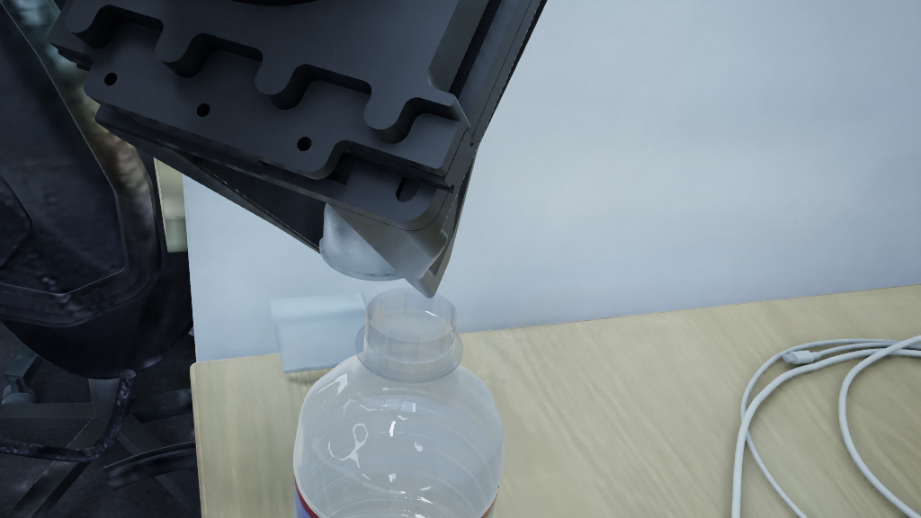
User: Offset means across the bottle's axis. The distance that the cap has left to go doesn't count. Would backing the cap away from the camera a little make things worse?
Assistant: No
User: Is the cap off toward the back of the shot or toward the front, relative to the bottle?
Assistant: Toward the front
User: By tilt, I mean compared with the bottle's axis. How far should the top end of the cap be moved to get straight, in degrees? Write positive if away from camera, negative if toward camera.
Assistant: +2°
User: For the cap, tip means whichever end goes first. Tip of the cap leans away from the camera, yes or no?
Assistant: Yes
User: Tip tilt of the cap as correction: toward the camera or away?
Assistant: As correction, the tip should be tilted 2° toward the camera.
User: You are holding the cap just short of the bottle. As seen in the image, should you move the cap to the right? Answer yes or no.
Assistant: Yes
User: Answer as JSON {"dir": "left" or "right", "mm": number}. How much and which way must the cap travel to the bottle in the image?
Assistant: {"dir": "right", "mm": 10.7}
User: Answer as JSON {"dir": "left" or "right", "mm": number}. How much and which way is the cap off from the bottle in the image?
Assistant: {"dir": "left", "mm": 10.7}
